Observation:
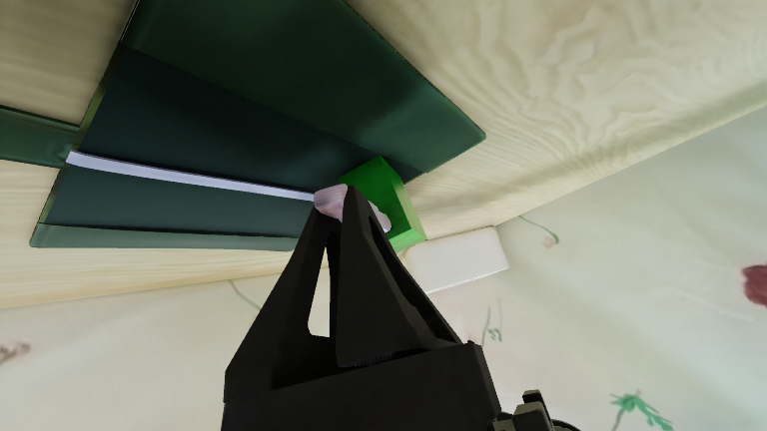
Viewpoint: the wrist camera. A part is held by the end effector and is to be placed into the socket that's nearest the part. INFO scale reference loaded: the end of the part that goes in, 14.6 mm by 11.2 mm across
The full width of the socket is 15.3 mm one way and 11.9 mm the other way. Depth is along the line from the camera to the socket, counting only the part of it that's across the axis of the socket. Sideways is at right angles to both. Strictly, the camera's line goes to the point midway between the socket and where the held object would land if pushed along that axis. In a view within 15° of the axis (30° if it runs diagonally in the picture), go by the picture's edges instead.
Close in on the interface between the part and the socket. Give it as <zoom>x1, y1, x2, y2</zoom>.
<zoom>350, 170, 450, 270</zoom>
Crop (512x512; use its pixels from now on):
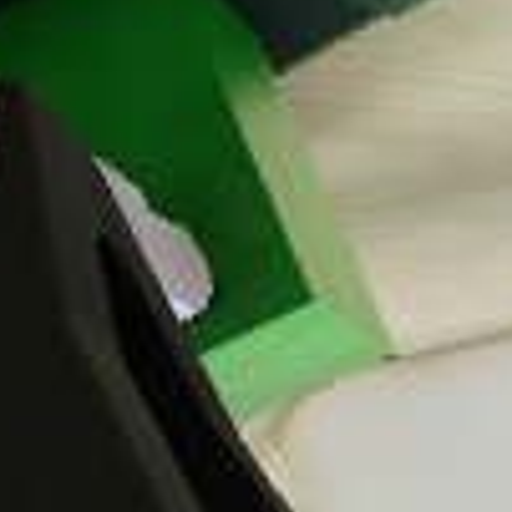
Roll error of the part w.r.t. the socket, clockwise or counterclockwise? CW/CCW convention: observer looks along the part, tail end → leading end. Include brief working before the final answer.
Across its leading end, its midline runs from (156, 262) to (164, 321)
Matched to the socket, that would run from (149, 264) to (170, 318)
So it's rolled about 13° clockwise
Answer: Clockwise
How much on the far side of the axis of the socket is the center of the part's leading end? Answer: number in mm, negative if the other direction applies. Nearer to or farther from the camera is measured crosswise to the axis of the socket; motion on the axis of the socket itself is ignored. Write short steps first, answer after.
Leading end at (160, 291), socket at (152, 286)
Gap along the axis ≈ 2.4 mm
Pushed straight in, it lands at (167, 294)
Its miss has a component of 16.7 px closer to the camera
Scale that way ≈ 7.66 px/mm
Offset = 16.7 / 7.66 = 2.2 mm
Answer: -2.2
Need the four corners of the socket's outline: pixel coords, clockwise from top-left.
(82, 269), (190, 215), (226, 303), (115, 357)
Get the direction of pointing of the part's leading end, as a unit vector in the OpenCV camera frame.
[0.35, 0.24, 0.91]
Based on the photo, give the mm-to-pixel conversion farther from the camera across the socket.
7.6
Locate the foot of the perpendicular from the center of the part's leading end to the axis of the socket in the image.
(145, 283)
